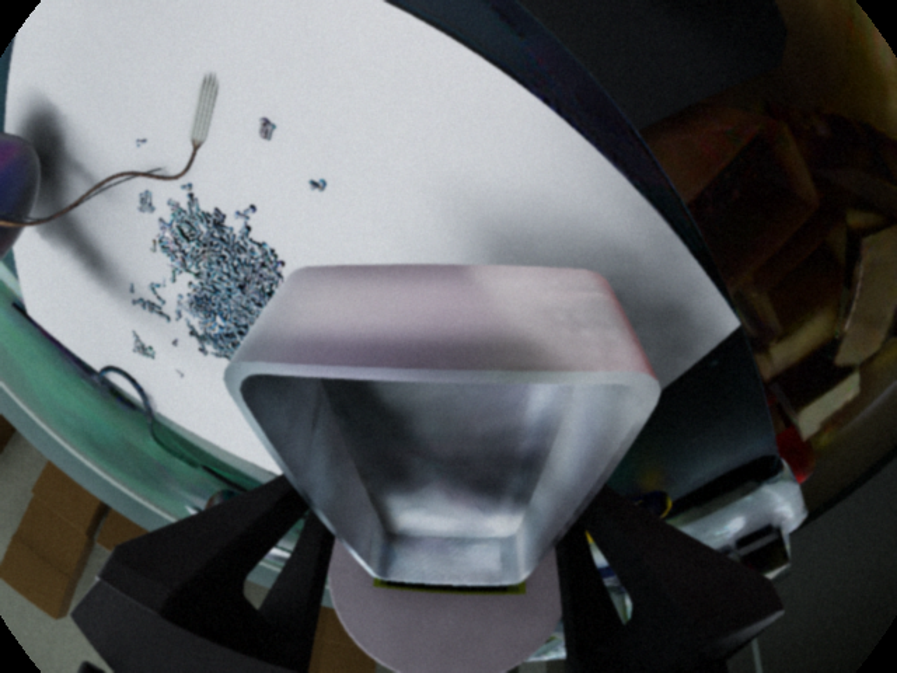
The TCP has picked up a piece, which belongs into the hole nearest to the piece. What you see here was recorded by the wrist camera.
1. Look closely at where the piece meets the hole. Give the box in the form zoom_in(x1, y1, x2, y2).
zoom_in(190, 163, 700, 673)
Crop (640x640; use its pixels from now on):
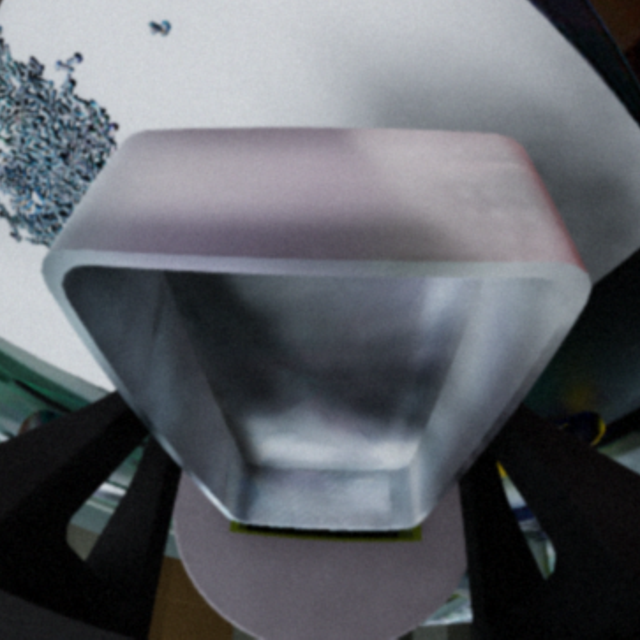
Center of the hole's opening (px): (327, 504)
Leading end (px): (324, 496)
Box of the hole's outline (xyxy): [238, 466, 413, 538]
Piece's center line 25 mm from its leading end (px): (323, 478)
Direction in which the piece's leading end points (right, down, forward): [0.01, 0.76, 0.65]
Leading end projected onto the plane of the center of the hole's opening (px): (322, 504)

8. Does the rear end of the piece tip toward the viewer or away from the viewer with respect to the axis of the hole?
Toward

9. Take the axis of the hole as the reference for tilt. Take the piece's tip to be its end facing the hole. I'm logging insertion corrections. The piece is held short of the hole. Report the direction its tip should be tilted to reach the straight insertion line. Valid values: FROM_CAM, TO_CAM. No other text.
TO_CAM

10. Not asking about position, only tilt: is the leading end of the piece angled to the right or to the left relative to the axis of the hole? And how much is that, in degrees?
Right, 3°

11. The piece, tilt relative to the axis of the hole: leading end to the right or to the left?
Right
